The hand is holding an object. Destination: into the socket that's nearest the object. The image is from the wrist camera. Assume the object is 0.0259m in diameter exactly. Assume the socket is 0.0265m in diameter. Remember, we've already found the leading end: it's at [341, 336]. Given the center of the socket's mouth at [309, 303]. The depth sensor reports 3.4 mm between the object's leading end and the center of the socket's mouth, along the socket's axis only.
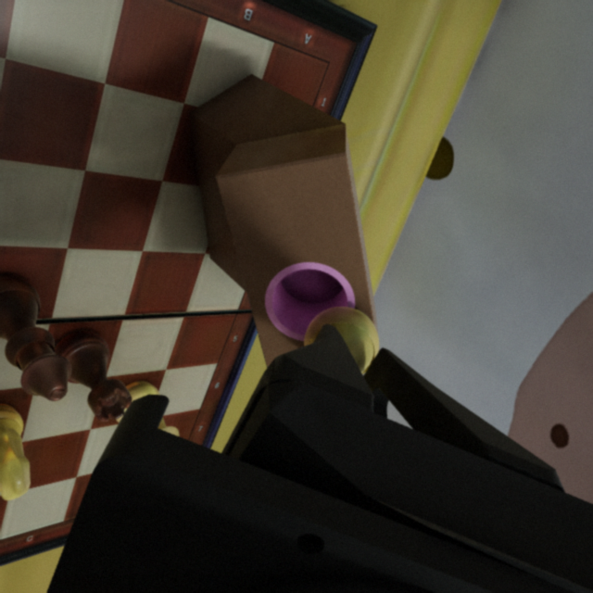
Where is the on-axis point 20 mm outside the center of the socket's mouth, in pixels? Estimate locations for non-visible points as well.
[306, 333]

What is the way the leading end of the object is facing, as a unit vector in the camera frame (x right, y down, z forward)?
[0.09, -0.44, 0.89]

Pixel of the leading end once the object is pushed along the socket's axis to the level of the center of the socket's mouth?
[341, 331]

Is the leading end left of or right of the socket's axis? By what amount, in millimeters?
11.8 mm right

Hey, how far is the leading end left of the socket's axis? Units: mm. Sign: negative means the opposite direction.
-11.8

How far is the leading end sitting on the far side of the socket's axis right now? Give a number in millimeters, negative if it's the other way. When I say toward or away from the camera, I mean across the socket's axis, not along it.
10.8

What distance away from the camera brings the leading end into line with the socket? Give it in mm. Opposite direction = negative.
-10.8

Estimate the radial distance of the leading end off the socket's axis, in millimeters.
16.1
